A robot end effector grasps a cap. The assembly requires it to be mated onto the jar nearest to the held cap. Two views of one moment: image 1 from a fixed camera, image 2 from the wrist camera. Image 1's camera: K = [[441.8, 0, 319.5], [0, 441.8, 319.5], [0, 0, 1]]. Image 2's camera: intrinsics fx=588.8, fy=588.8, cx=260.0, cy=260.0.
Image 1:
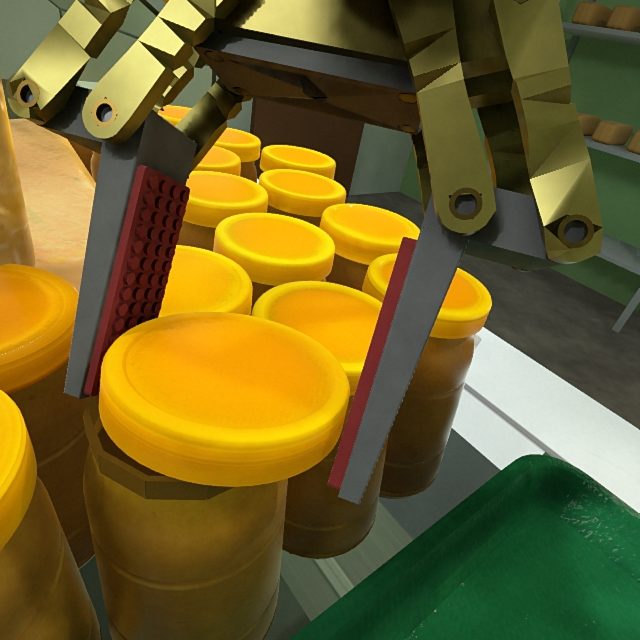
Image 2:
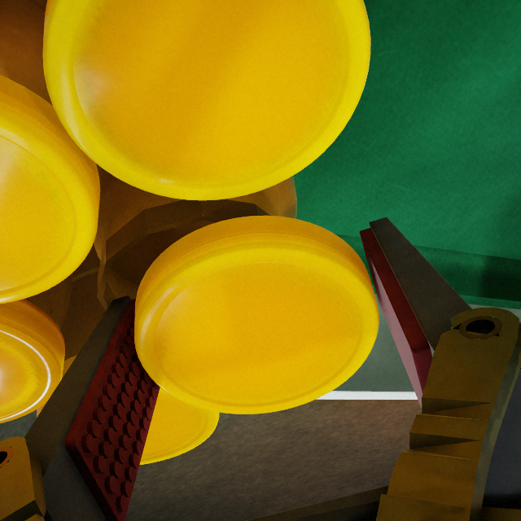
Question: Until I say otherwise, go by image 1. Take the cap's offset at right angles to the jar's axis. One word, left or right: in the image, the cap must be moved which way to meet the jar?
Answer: left
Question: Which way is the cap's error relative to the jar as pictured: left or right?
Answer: Right
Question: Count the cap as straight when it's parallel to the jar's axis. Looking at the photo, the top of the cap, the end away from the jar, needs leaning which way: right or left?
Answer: left
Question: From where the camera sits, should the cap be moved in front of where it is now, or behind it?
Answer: behind
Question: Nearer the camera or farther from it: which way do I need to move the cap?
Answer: Farther from it.
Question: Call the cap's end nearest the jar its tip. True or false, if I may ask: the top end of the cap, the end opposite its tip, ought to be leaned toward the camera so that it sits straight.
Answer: True
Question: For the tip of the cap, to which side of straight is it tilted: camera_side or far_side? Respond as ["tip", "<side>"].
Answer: ["tip", "camera_side"]
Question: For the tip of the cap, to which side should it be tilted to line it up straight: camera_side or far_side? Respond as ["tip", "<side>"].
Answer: ["tip", "far_side"]
